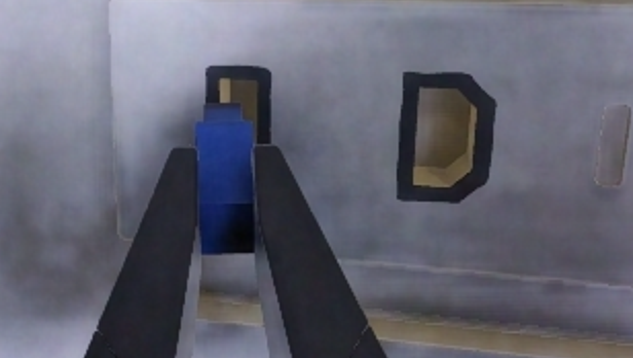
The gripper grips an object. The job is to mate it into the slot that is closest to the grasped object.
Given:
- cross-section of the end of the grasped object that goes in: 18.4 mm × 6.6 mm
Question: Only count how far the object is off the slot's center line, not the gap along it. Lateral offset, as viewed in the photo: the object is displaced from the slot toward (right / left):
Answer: Left
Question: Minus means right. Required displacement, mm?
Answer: -2.0 mm
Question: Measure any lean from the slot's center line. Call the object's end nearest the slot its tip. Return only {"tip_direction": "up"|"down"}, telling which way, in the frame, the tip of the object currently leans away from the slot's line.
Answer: {"tip_direction": "up"}
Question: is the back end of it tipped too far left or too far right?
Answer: right
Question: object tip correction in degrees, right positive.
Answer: 12.9
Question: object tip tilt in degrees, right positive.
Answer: -12.9
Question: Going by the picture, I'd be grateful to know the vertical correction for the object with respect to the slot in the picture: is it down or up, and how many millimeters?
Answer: Up, 2.4 mm
